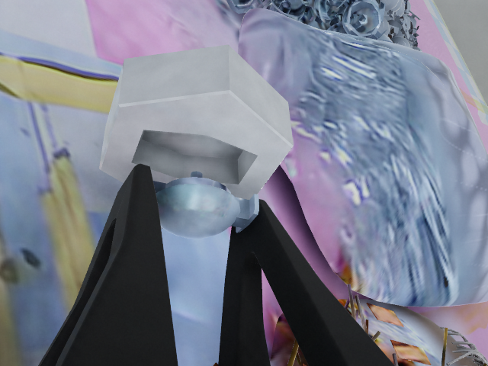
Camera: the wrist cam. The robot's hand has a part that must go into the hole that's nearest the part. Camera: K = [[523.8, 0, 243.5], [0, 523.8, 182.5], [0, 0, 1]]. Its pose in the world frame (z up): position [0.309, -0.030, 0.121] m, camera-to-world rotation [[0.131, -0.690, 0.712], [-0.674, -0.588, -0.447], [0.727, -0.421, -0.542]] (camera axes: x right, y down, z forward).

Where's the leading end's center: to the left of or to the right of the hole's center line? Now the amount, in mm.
right, 0.6 mm
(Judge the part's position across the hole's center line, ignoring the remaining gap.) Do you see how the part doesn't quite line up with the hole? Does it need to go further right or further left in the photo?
It needs to go further left.
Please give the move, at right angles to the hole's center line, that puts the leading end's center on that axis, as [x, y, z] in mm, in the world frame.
[0.1, -0.6, -1.6]
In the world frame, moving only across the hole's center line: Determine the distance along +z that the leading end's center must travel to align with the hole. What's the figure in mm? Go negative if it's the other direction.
-1.6
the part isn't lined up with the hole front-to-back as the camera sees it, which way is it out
forward, toward the camera
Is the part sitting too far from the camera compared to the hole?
No
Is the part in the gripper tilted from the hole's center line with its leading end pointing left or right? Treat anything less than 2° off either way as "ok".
ok
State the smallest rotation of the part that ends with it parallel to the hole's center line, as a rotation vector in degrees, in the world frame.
[-1, 3, -1]
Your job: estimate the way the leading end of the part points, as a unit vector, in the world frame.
[0.96, 0.26, 0.05]
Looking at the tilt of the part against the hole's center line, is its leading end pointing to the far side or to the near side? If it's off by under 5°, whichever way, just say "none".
none
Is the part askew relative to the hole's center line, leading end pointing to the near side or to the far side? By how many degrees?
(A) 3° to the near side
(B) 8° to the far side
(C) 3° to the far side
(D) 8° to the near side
A
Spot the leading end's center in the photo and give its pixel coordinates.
[196, 174]
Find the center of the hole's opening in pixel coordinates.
[194, 159]
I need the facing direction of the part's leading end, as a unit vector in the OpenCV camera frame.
[-0.01, -0.84, 0.54]
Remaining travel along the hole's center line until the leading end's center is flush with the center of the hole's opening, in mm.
6.9 mm
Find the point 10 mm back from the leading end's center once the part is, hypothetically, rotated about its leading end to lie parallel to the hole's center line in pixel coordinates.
[195, 204]
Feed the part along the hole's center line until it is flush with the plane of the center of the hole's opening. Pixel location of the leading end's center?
[196, 155]
